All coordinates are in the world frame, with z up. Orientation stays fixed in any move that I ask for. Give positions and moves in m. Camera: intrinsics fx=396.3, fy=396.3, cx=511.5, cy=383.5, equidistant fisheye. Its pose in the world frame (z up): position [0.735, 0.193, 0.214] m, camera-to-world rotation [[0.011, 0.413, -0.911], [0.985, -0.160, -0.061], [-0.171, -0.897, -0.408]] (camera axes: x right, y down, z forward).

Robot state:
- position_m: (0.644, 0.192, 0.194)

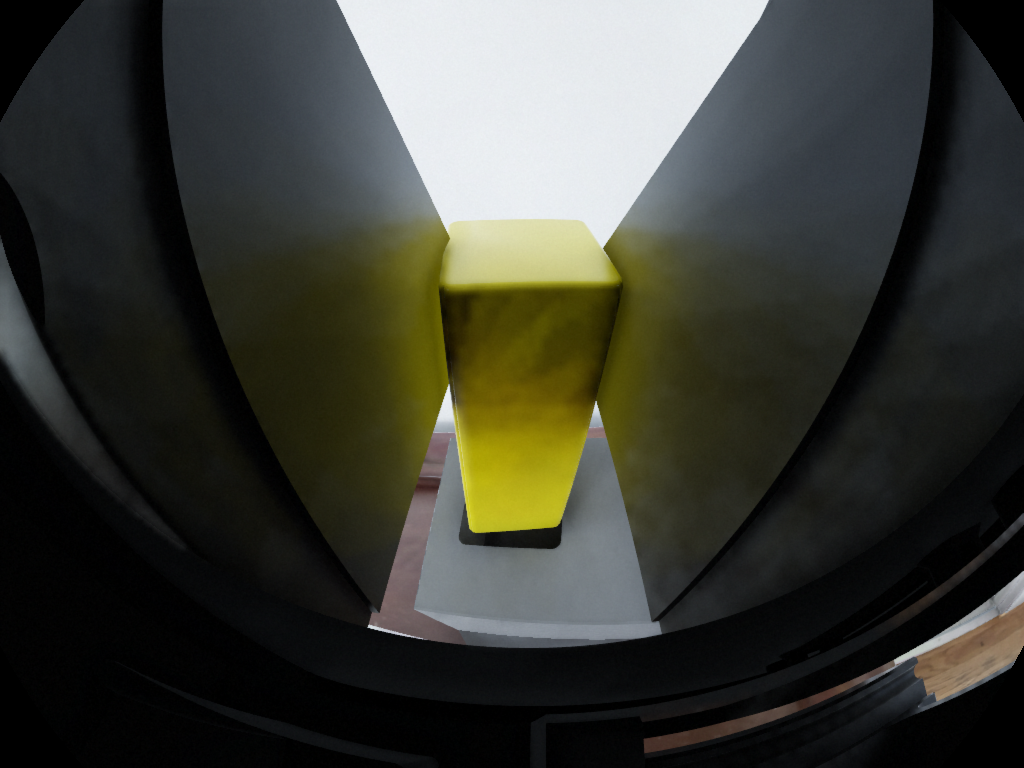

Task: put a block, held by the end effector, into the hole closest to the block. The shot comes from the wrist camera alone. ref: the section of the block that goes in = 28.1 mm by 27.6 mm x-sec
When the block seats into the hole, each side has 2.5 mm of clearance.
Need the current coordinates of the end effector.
(0.644, 0.192, 0.194)
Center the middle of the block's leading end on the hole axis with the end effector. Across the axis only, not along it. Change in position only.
(0.000, 0.000, 0.000)
